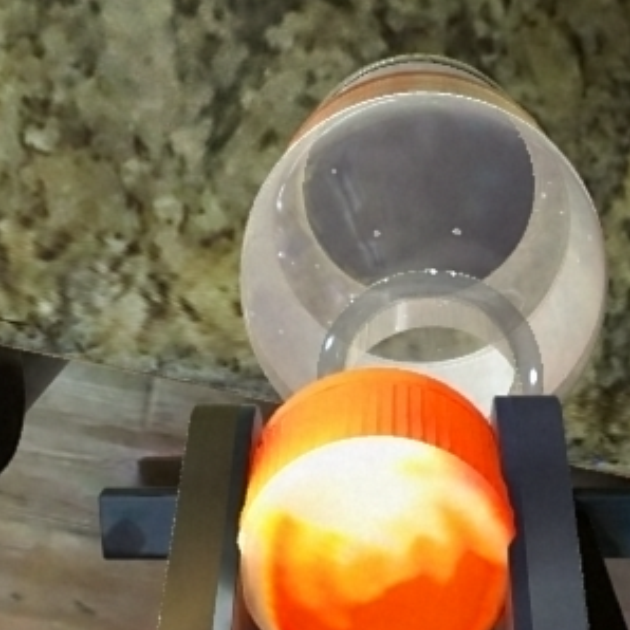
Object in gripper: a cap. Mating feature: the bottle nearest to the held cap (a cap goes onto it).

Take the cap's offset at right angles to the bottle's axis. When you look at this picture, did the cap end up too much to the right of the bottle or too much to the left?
left
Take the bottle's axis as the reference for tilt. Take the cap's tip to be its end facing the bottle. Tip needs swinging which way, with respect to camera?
Away from the camera.
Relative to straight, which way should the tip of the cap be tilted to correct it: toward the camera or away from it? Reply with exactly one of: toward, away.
away
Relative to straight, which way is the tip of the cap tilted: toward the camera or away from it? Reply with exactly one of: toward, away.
toward
